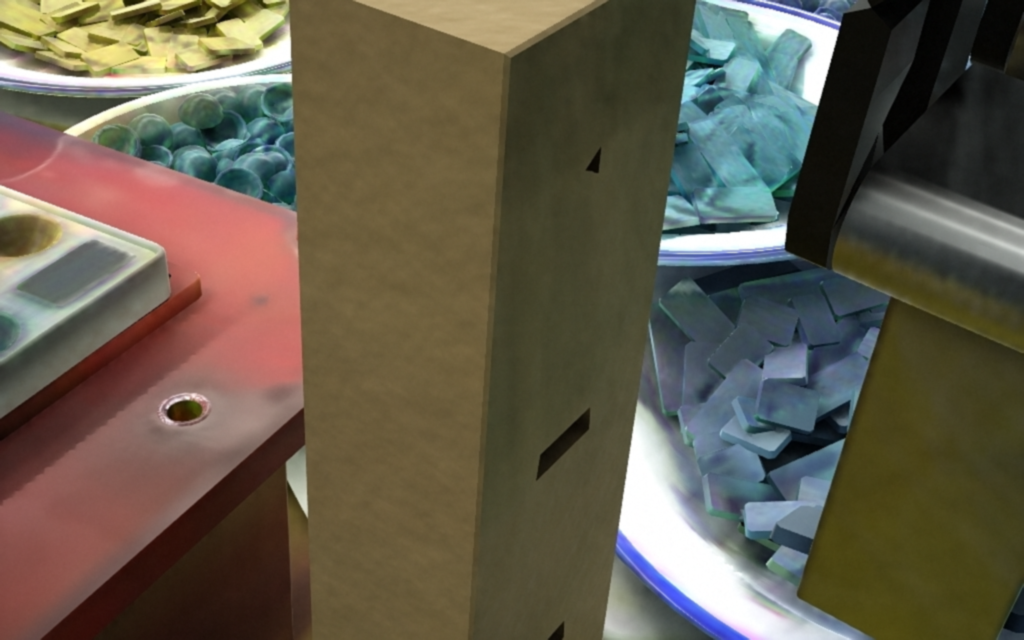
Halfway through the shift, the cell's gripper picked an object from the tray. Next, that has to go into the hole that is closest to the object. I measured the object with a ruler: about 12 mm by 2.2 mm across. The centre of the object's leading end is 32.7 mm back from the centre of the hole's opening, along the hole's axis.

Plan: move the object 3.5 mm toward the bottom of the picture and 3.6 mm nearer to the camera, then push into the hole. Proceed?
No. Tilt the object's rear end 5 degrees toward the bottom of the picture and 5 degrees further from the camera, pivoting on its leading end. Roll it 21 degrees anticlockwise, as seen from its rear end. Then make that move, and push it straight in.
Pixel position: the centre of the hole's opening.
(564, 442)
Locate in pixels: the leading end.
(784, 520)
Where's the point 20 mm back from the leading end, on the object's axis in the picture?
(926, 572)
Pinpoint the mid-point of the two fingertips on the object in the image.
(925, 561)
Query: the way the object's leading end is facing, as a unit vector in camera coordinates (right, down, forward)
[-0.83, -0.27, 0.49]
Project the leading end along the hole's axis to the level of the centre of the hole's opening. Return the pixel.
(582, 424)
